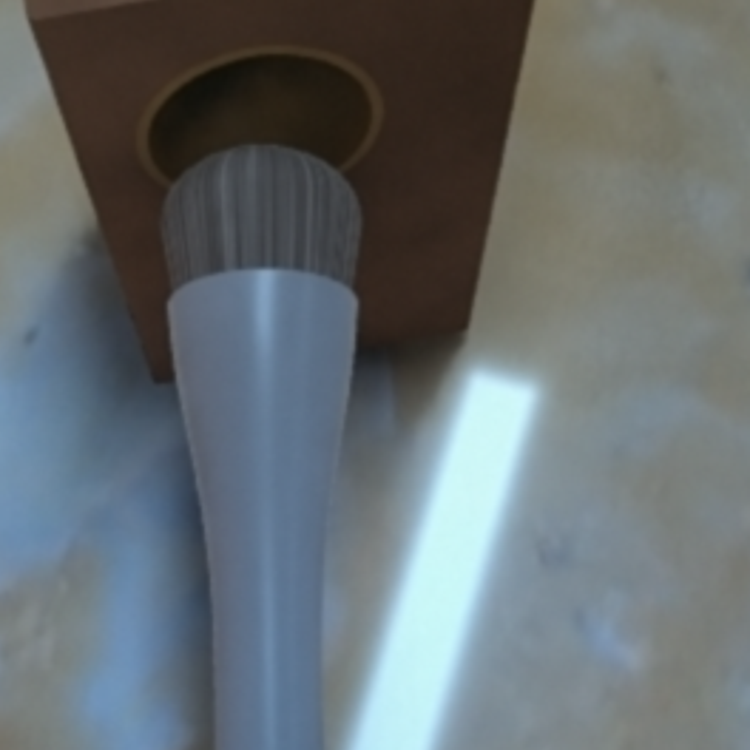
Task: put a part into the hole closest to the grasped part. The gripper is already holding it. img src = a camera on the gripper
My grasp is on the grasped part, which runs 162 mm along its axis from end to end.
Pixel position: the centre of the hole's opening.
(260, 132)
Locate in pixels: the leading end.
(260, 159)
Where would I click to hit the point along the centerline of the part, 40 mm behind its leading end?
(267, 624)
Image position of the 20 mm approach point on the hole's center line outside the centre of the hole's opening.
(300, 337)
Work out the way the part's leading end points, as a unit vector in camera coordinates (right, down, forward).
[-0.02, -0.99, 0.16]
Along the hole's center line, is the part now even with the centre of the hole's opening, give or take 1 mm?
Yes
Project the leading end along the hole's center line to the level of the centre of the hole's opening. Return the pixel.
(259, 153)
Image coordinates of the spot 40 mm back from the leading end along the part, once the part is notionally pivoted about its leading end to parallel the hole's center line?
(345, 597)
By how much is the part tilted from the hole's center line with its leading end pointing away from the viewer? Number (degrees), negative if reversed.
-9.7
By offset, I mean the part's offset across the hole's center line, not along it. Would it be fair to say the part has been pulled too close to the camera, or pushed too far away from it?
pushed
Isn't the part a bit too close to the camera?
No
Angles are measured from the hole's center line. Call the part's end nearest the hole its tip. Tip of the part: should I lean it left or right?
Left.
